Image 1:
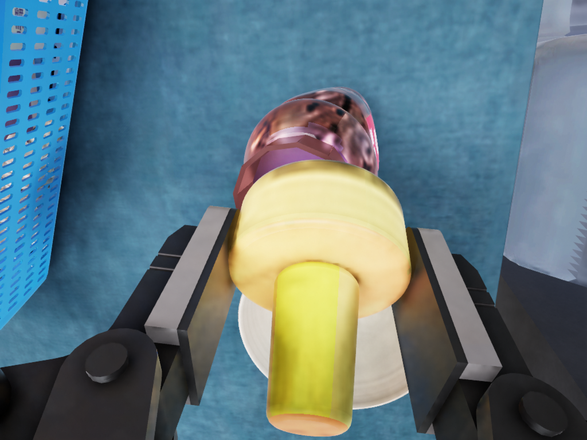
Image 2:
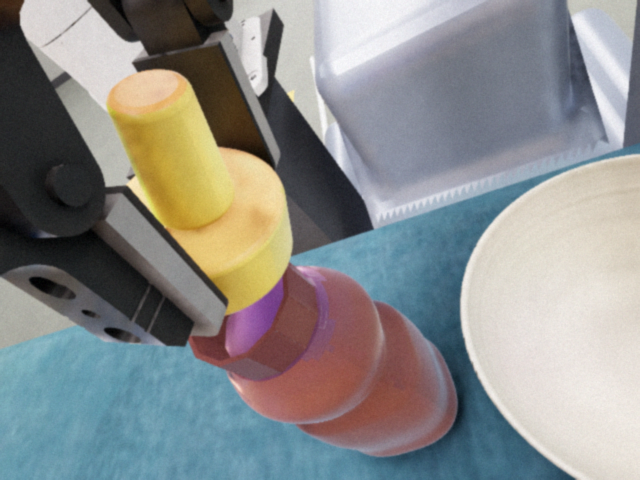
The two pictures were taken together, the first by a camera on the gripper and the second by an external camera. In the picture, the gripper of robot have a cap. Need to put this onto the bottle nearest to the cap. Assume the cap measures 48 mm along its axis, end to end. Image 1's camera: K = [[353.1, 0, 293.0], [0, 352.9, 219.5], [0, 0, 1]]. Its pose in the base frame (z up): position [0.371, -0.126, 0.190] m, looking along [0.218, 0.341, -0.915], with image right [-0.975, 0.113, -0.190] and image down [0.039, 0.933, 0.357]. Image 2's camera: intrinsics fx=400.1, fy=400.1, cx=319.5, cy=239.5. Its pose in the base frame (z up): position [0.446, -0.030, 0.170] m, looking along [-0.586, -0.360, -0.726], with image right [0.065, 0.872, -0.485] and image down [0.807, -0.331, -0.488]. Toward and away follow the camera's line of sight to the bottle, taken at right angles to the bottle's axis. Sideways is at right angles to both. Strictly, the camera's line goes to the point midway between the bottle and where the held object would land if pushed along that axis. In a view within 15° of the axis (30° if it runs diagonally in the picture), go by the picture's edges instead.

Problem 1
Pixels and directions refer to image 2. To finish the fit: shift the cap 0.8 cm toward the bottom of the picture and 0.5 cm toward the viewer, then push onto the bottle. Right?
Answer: No. Tilt the cap's tail end 18° toward the bottom of the picture and 20° away from the viewer, pivoting on its leading end. Then make that move, and guide it straight on.
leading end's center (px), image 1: (320, 219)
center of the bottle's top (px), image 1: (290, 203)
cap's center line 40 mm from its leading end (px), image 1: (310, 379)
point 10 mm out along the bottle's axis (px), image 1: (283, 215)
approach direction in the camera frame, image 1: [0.19, -0.36, 0.91]
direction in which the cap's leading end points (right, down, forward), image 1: [0.10, -0.74, 0.67]
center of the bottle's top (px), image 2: (234, 300)
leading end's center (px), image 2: (216, 251)
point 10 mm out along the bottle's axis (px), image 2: (208, 285)
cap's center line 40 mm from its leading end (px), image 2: (163, 126)
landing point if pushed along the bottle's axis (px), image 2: (240, 268)
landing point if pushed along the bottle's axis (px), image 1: (324, 206)
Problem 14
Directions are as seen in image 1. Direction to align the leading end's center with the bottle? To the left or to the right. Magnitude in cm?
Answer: left, 0.9 cm
